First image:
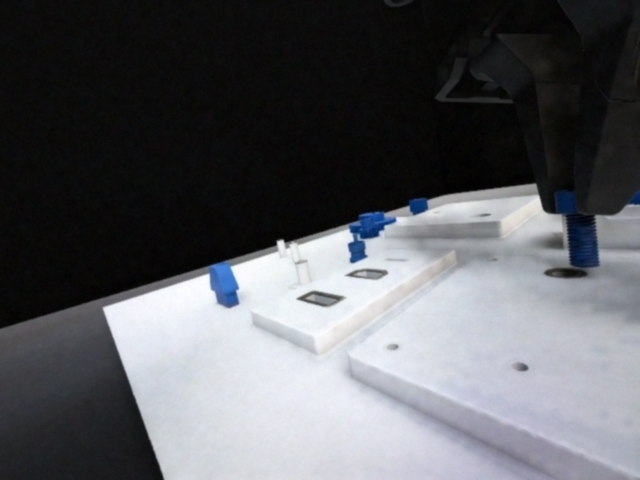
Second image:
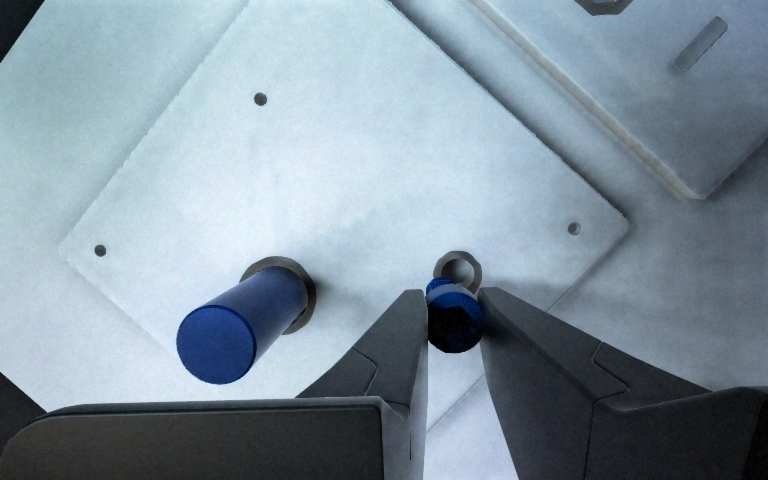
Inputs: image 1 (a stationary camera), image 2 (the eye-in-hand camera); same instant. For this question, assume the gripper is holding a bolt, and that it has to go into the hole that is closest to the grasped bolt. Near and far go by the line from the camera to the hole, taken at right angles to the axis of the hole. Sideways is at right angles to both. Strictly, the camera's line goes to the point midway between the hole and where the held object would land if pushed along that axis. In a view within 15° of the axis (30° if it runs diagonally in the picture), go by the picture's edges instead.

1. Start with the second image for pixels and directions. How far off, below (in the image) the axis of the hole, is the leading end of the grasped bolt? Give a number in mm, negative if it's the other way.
4
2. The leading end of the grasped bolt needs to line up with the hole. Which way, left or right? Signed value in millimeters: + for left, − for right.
-4
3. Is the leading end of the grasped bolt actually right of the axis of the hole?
No
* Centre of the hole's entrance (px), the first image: [565, 272]
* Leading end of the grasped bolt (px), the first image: [584, 265]
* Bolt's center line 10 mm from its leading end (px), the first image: [581, 238]
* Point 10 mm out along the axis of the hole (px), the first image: [563, 248]
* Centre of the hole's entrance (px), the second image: [457, 275]
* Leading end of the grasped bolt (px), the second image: [441, 291]
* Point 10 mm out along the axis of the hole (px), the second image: [460, 283]
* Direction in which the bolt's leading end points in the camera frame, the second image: [0.02, -0.12, 0.99]
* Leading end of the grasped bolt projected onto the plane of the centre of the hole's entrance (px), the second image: [441, 288]
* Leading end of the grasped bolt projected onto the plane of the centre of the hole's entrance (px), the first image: [584, 274]
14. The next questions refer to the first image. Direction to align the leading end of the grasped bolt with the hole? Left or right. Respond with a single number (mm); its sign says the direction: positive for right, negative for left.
-6
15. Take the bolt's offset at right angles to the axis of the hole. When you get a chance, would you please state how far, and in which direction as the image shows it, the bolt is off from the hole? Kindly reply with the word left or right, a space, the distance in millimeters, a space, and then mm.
right 6 mm
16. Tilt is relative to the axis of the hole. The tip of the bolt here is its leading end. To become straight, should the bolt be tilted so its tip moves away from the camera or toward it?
It should be tilted so its tip moves away from the camera.
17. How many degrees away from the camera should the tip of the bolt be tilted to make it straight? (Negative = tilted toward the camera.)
2.4°
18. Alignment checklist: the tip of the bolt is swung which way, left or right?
right
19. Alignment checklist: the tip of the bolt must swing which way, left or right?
left
